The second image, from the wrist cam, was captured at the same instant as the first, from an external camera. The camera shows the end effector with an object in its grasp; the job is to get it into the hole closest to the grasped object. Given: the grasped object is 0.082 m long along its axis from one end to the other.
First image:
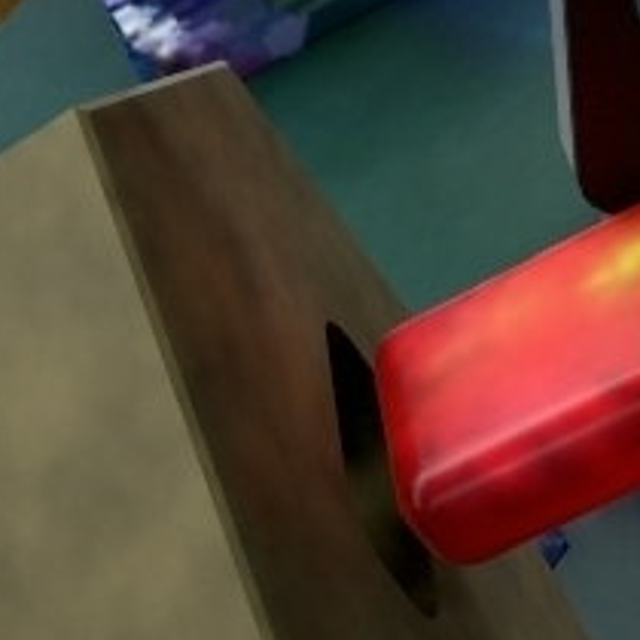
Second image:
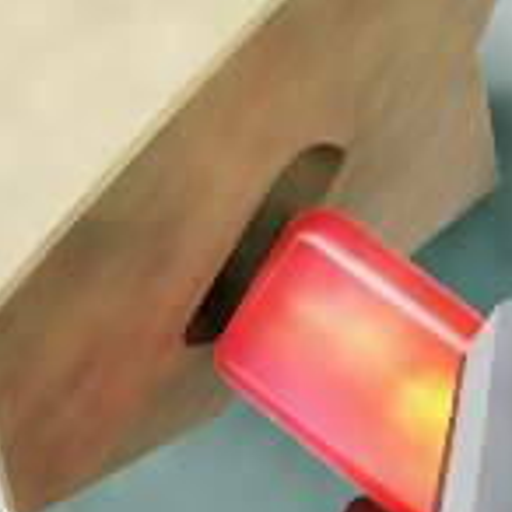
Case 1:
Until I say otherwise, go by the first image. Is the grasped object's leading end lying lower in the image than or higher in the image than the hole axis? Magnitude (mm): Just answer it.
0.3 mm lower
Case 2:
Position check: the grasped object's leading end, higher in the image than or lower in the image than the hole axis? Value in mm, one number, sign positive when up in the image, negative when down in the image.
-0.3
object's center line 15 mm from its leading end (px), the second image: (364, 364)
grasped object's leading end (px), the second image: (259, 280)
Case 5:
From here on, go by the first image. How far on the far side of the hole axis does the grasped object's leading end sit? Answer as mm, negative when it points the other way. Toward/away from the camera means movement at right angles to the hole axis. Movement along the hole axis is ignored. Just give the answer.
-2.8
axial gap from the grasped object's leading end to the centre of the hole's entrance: 2.2 mm
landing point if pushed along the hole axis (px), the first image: (374, 471)
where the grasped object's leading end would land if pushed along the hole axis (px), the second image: (245, 268)
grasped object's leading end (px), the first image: (396, 460)
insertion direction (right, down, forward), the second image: [-0.73, -0.63, 0.25]
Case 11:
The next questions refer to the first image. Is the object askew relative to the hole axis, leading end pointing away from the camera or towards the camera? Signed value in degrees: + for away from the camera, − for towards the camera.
-3
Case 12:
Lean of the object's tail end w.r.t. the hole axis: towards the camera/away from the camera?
away
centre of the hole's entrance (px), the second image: (262, 250)
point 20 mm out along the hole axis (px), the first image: (585, 362)
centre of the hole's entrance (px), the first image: (380, 464)
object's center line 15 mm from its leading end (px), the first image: (553, 382)
